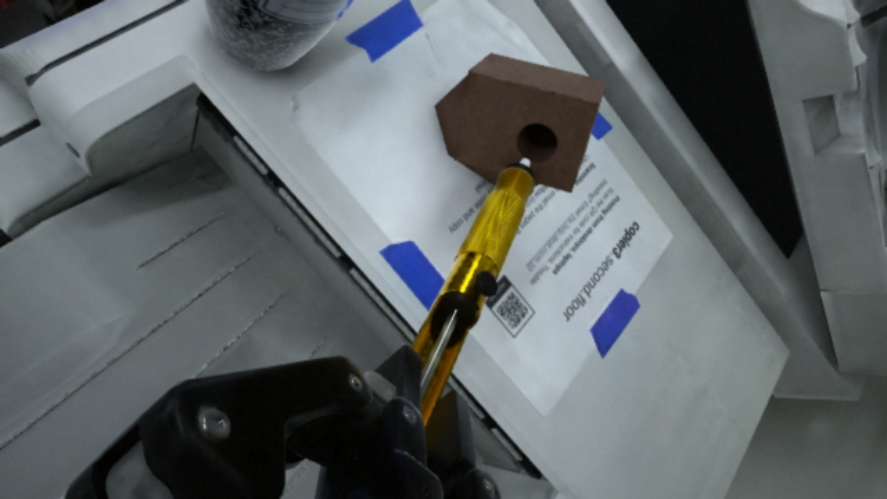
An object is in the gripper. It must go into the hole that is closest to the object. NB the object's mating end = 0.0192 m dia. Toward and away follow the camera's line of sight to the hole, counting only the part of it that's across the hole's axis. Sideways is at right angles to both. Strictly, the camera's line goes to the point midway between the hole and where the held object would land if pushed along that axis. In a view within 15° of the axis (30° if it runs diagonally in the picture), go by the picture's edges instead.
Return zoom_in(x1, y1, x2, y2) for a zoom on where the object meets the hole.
zoom_in(440, 80, 600, 240)
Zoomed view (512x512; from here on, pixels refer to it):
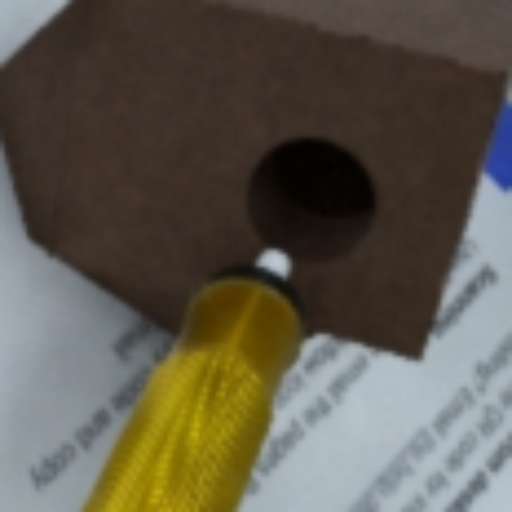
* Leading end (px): (274, 263)
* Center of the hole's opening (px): (309, 202)
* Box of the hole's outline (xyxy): [246, 138, 375, 263]
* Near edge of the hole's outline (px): (341, 146)
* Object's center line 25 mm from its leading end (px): (240, 337)
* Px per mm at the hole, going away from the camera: 5.5
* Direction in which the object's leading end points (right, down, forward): [0.33, -0.59, 0.74]
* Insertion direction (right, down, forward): [0.33, -0.49, 0.80]
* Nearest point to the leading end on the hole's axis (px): (298, 221)
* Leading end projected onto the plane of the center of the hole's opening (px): (286, 242)

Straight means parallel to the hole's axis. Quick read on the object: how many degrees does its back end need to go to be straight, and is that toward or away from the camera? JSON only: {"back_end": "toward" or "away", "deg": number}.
{"back_end": "toward", "deg": 6}

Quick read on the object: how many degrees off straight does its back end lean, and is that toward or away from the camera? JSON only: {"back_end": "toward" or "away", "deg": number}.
{"back_end": "away", "deg": 6}

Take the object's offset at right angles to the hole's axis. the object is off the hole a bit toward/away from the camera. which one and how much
away, 9 mm

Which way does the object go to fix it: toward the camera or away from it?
Toward the camera, 9 mm.
